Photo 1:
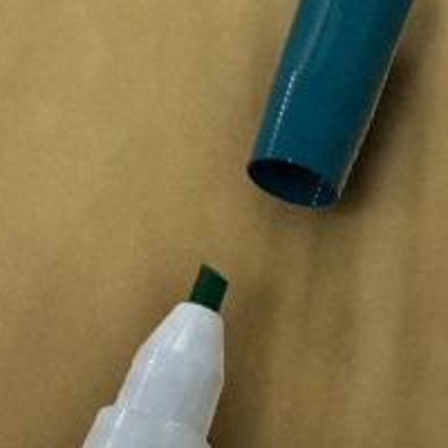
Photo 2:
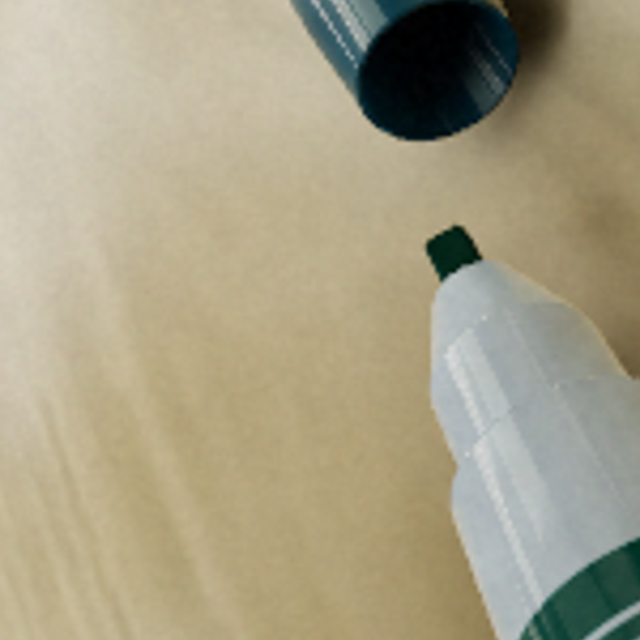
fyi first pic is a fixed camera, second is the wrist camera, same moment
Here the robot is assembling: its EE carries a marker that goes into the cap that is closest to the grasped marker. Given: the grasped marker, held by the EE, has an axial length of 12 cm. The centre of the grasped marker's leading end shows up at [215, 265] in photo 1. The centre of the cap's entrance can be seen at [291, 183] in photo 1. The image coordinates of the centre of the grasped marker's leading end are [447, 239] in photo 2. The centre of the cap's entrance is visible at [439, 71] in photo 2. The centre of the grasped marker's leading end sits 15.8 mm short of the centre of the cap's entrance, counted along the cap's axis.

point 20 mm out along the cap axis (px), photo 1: [247, 310]
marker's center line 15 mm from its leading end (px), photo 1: [178, 365]
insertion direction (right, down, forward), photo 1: [0.33, -0.81, 0.49]
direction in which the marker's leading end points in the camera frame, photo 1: [0.33, -0.80, 0.50]
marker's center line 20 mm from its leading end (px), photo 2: [545, 425]
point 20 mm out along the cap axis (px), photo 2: [529, 217]
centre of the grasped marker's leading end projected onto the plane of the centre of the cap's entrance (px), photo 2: [384, 123]
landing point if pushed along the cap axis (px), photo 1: [251, 166]

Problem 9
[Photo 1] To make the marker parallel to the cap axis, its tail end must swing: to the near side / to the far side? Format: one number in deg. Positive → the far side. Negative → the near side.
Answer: 1
